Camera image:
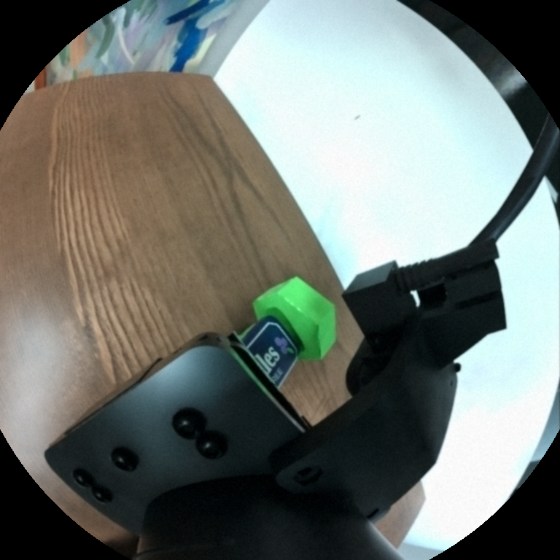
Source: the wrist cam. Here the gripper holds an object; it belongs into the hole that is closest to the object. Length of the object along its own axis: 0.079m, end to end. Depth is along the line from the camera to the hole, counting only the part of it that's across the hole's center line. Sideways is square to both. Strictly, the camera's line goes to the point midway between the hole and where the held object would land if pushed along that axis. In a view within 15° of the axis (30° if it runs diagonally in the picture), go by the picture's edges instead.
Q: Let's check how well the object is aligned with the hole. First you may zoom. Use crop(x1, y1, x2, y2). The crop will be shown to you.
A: crop(220, 280, 320, 380)
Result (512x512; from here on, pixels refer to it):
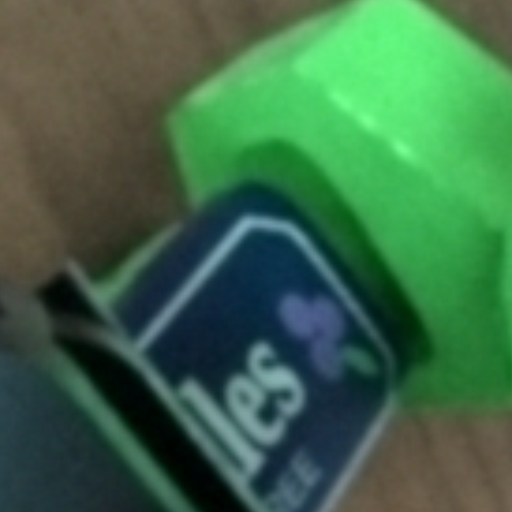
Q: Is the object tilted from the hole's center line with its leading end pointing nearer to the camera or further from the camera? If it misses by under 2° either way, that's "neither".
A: further
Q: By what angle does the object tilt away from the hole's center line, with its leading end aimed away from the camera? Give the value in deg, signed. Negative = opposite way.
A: 8
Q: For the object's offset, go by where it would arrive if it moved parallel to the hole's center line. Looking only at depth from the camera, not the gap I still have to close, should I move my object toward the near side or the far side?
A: Toward the near side.
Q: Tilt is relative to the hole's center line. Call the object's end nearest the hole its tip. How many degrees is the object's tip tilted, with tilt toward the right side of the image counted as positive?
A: -7°
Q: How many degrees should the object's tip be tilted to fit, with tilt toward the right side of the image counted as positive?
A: 7°
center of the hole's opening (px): (333, 260)
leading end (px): (309, 289)
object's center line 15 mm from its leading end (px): (259, 356)
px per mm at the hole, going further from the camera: 3.6
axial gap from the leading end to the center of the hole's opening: 3.4 mm
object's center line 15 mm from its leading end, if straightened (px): (244, 352)
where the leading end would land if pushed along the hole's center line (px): (323, 275)
